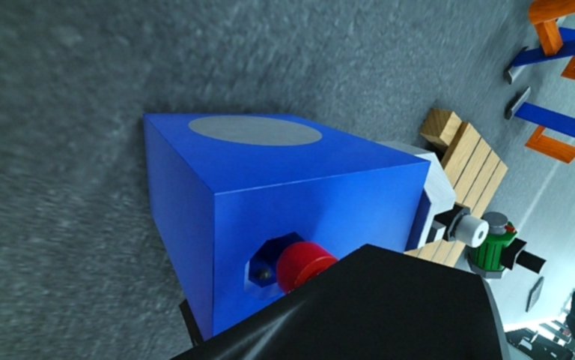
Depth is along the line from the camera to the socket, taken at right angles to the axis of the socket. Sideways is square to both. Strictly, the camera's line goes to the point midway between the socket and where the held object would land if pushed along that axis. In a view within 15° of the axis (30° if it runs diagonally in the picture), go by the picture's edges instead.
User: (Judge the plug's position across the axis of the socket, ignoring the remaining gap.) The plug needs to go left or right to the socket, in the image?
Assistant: Left

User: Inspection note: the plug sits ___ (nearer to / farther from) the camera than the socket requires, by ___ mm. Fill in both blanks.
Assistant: Nearer to, 1 mm

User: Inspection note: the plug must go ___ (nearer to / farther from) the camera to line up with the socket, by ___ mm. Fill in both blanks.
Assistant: Farther from, 1 mm

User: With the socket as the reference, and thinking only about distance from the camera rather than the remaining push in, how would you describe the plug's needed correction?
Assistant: Further from the camera

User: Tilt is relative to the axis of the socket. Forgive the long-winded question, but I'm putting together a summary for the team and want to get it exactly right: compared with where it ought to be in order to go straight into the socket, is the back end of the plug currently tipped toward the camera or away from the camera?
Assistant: Toward

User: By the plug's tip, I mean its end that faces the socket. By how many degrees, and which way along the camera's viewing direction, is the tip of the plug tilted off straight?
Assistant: 6° away from the camera
